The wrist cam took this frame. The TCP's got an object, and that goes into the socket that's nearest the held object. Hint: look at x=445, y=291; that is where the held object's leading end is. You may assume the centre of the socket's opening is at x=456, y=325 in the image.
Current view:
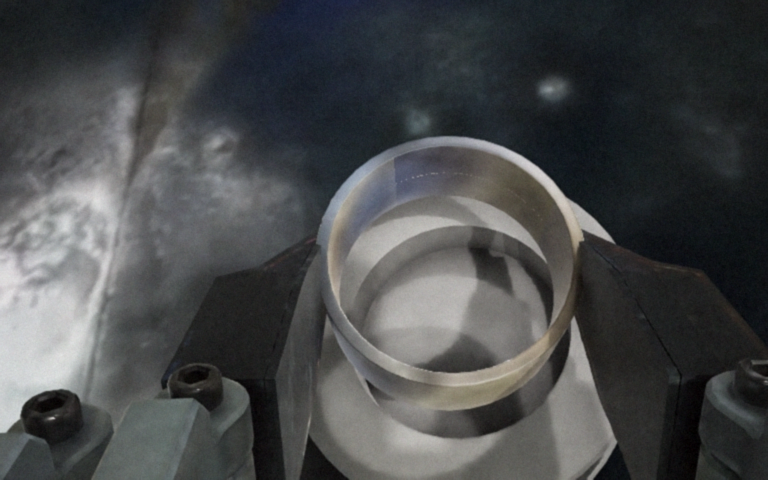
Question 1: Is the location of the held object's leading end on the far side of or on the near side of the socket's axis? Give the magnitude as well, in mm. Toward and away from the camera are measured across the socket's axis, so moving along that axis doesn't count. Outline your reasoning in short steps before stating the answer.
Leading end at x=445, y=291, socket at x=456, y=325
Gap along the axis ≈ 18.3 mm
Pushed straight in, it lands at x=456, y=323
Its miss has a component of 2.1 px to the far side
Scale that way ≈ 4.6 px/mm
Offset = 2.1 / 4.6 = 0.5 mm
Answer: 0.5 mm to the far side

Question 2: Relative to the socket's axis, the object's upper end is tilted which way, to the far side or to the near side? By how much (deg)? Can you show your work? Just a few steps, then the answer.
Leading end at x=445, y=291
10 mm back along its center line: x=447, y=272
If it were straight, that would be at x=438, y=271
The difference has a component of 3.9 px to the near side
At about 5.29 px/mm, that's 3.9 / 5.29 = 0.7 mm
Its upper end leans asin(0.7 / 10) = 4° that way, so its leading end points to the far side
Answer: 4 degrees to the near side

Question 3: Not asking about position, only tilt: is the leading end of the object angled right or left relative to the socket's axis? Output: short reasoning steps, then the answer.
Leading end at x=445, y=291
10 mm back along its center line: x=447, y=272
If it were straight, that would be at x=438, y=271
The difference has a component of 7.8 px right
At about 5.77 px/mm, that's 7.8 / 5.77 = 1.4 mm
Its upper end leans asin(1.4 / 10) = 8° that way, so its leading end points left
Answer: left

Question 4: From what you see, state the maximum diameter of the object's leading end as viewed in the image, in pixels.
237

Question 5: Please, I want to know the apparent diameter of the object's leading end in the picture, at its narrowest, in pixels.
223

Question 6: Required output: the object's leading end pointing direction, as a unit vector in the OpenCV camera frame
[0.04, 0.39, 0.92]

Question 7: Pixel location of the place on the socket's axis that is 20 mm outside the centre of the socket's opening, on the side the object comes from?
x=445, y=290

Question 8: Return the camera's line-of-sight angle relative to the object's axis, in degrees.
19

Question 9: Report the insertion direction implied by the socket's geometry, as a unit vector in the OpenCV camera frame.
[0.19, 0.42, 0.89]

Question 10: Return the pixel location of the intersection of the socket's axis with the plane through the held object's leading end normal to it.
x=446, y=293
